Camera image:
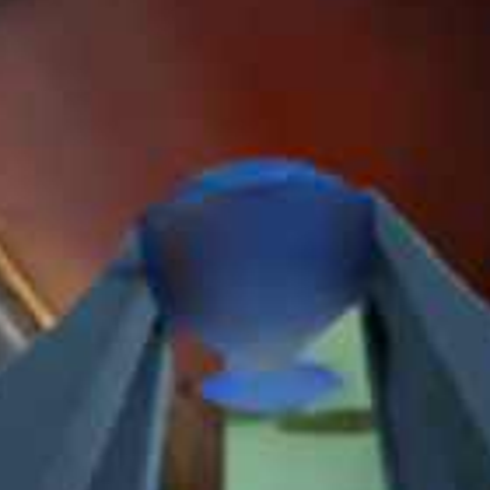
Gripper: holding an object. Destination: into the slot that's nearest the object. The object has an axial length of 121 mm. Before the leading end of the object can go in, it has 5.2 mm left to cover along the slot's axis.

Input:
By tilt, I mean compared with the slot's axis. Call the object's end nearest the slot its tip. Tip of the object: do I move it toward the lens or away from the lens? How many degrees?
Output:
Toward the lens, 9°
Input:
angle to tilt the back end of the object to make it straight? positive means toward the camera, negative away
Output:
-9°
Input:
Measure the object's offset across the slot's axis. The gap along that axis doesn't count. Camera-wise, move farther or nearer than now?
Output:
Nearer
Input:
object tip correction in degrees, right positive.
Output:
2
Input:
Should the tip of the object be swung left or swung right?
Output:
It should be swung right.
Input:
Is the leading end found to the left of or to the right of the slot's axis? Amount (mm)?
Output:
17.6 mm left
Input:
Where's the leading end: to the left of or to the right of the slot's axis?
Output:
left
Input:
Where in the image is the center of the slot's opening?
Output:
(348, 422)
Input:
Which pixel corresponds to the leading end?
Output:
(274, 404)
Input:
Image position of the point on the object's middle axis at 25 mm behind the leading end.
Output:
(272, 383)
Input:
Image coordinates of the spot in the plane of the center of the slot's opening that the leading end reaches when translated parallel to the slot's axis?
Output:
(275, 412)
